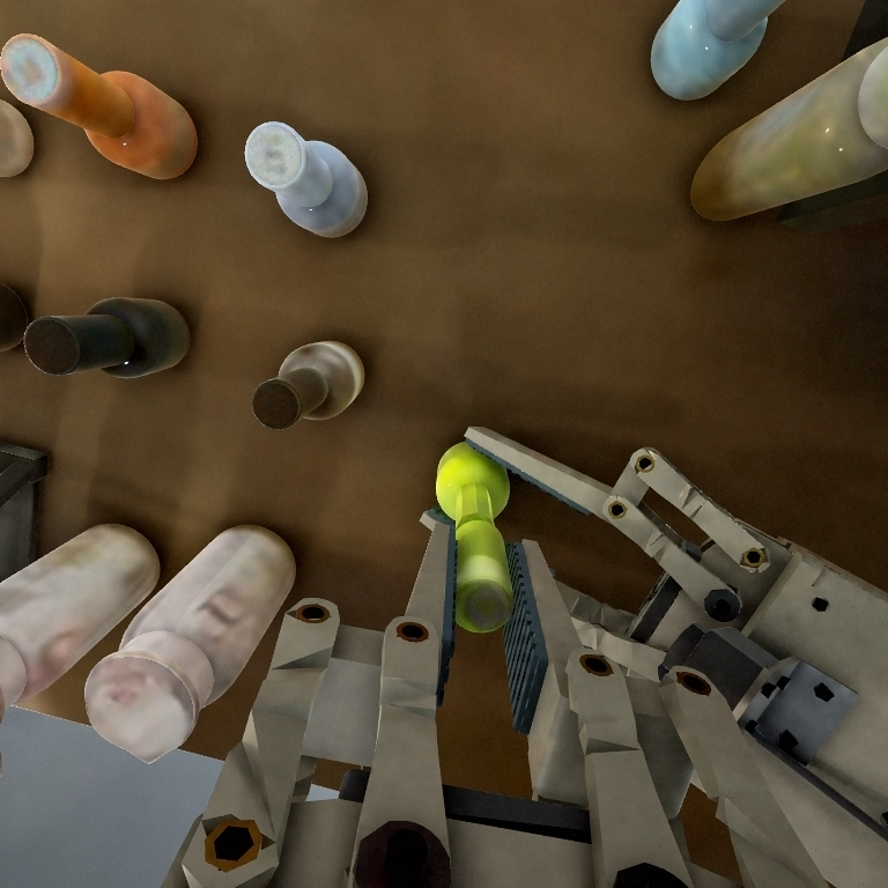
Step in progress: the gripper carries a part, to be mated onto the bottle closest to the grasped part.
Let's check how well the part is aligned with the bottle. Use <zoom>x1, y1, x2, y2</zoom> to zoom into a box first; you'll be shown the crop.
<zoom>380, 510, 540, 670</zoom>
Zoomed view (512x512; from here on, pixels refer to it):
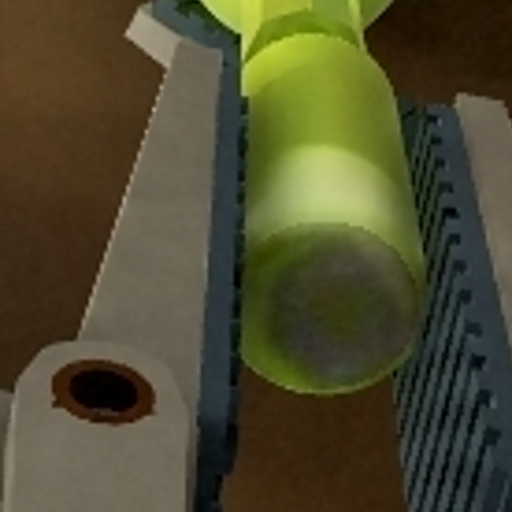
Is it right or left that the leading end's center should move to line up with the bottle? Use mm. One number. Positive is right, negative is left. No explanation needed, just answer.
-0.5
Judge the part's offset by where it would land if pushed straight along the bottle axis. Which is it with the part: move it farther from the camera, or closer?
Move it closer to the camera, 3.1 mm.
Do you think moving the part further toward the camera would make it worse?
No
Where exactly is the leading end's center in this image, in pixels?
x=311, y=108
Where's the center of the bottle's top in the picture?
x=304, y=68
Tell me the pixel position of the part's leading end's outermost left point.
x=228, y=111
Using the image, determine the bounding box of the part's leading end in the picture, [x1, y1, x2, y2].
[228, 30, 395, 183]
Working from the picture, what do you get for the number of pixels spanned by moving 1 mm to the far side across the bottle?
9.2
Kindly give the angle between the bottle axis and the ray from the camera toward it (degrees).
23
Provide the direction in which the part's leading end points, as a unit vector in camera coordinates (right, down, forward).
[0.03, -0.26, 0.96]
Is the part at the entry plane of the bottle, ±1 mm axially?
No
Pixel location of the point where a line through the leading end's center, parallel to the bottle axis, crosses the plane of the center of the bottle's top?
x=311, y=96
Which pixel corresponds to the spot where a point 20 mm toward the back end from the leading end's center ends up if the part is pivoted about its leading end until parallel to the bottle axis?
x=316, y=202
